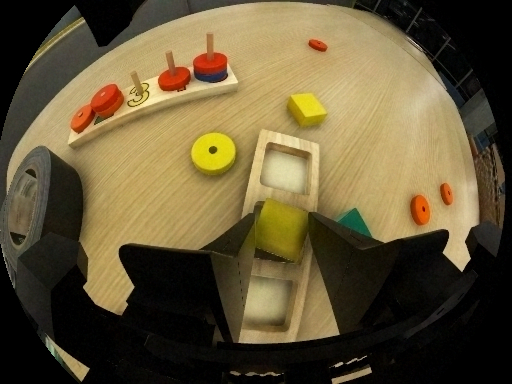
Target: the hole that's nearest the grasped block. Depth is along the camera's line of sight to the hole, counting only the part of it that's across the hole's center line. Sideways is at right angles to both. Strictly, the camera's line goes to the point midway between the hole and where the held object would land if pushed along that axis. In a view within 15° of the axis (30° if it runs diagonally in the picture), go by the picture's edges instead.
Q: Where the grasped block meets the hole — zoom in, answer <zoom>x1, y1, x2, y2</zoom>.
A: <zoom>210, 170, 340, 300</zoom>
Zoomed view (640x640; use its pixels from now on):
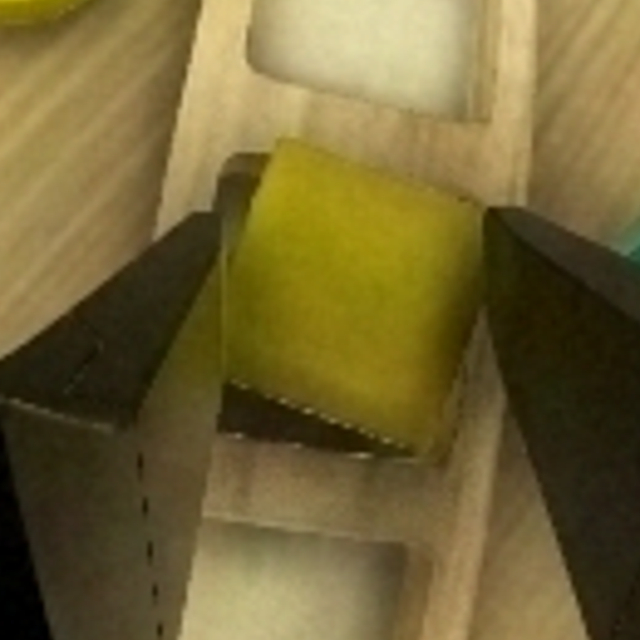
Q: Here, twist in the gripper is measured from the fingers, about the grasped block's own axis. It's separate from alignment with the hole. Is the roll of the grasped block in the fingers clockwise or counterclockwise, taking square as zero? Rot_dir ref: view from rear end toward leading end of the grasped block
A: Clockwise
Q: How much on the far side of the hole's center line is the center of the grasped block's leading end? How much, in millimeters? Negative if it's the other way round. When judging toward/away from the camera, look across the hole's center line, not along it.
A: 0.3
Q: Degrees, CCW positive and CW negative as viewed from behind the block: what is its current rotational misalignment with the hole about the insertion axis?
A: -12°
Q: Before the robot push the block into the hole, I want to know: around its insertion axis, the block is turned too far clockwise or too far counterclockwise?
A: Too far clockwise
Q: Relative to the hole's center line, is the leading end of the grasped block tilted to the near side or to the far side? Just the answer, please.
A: Far side
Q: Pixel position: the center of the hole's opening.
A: [338, 308]
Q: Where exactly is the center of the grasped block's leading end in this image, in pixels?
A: [345, 300]
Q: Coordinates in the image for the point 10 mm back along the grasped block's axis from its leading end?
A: [353, 290]
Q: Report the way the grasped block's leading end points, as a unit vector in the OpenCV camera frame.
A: [0.03, 0.33, 0.94]
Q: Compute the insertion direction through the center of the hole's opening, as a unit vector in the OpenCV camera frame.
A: [-0.12, 0.33, 0.94]
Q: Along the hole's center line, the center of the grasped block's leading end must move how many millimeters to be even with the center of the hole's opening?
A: Can't tell exactly from this far: about 1 to 14 mm. A closer look would settle it.
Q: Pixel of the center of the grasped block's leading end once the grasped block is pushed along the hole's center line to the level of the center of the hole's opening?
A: [338, 303]
